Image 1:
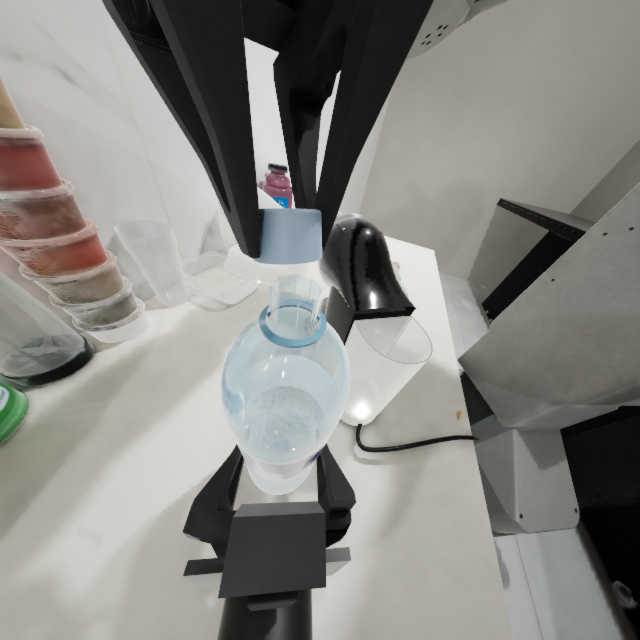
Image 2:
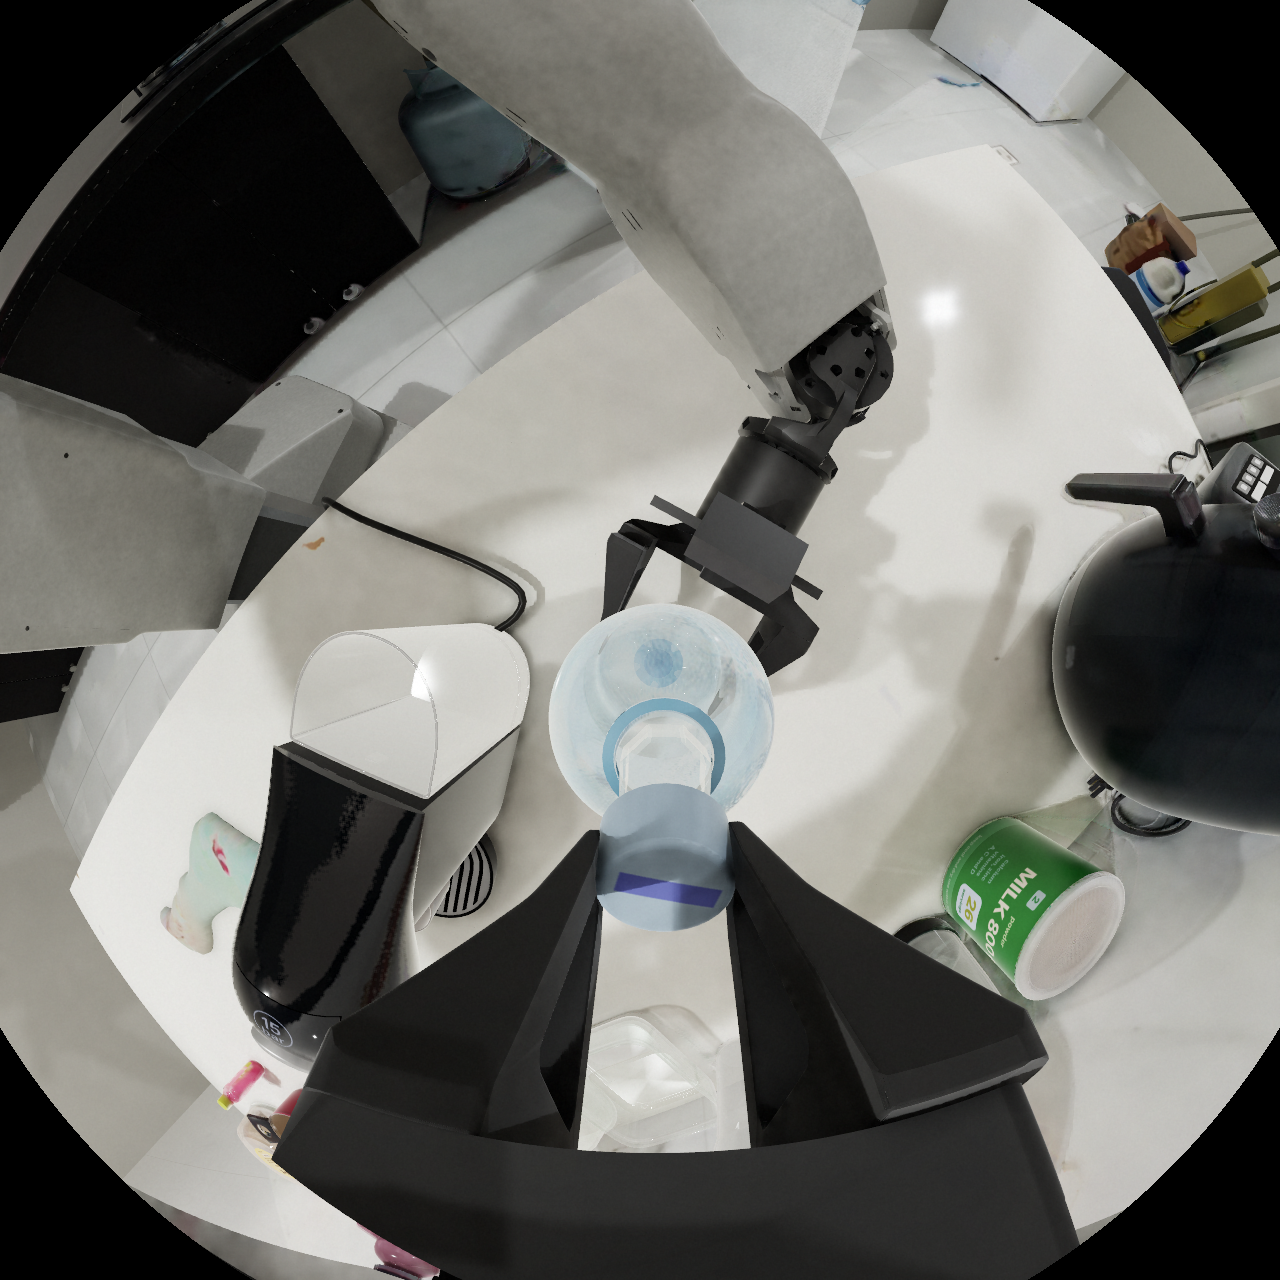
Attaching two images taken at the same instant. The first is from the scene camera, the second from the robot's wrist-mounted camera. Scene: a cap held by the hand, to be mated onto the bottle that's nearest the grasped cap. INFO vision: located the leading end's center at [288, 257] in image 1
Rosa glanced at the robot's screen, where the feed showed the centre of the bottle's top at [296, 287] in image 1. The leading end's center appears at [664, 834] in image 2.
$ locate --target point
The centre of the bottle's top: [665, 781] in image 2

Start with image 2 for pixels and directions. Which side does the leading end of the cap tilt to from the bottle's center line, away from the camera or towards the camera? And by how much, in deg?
Towards, 17.3°
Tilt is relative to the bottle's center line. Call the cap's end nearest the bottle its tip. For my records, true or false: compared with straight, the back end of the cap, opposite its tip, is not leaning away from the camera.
False
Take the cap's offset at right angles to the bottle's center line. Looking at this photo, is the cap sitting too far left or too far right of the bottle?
It's sitting too far left.
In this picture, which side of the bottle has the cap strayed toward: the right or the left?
It has strayed toward the left.
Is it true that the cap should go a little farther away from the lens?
No
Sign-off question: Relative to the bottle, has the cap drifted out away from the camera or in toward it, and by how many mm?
Out away from the camera, 10 mm
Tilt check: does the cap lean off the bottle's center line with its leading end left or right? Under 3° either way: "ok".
ok
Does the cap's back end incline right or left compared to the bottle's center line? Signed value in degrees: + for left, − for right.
0.9
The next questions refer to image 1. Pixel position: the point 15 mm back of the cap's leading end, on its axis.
[285, 217]
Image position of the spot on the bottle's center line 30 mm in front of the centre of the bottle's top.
[303, 208]
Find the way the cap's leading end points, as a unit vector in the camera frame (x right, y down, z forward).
[0.00, 0.88, 0.47]
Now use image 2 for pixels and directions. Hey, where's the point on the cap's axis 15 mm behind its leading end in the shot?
[665, 884]
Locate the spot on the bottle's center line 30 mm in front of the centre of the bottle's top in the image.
[668, 834]
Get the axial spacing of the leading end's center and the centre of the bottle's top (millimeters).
9 mm
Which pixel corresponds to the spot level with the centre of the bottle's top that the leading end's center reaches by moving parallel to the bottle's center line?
[664, 819]
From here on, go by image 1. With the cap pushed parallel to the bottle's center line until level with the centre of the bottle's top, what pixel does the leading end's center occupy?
[287, 276]
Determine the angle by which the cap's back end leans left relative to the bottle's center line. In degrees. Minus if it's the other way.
7.9
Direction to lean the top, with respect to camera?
Toward the camera.
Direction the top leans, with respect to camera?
Away from the camera.
